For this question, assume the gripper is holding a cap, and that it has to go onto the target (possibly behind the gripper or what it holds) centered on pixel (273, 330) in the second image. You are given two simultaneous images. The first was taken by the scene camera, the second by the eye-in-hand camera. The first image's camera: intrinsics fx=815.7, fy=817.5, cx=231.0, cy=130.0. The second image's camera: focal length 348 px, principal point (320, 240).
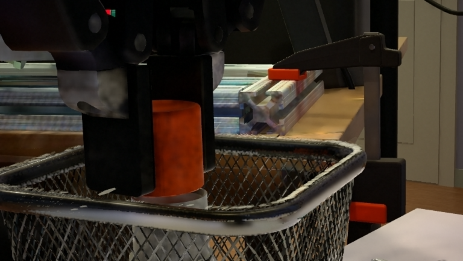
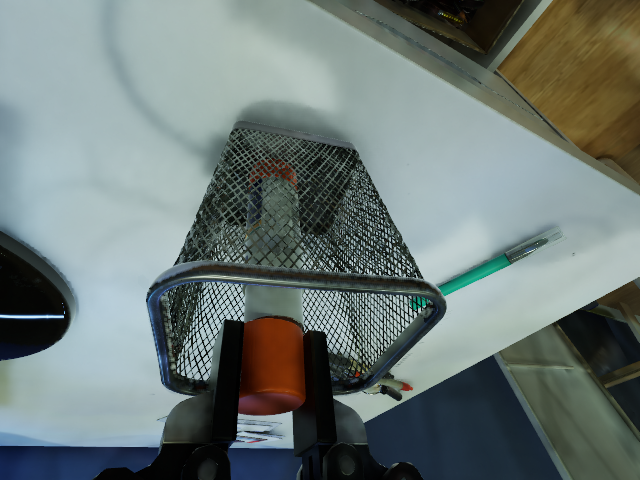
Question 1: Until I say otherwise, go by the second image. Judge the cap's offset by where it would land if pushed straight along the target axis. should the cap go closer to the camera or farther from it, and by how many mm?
farther from the camera, 2.0 mm
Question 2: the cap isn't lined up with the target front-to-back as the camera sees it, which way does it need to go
back, away from the camera
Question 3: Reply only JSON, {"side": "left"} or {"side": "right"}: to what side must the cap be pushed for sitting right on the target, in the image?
{"side": "right"}
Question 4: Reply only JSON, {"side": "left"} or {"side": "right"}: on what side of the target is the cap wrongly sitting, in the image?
{"side": "left"}
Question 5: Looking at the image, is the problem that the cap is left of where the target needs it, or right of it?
It's left of it.
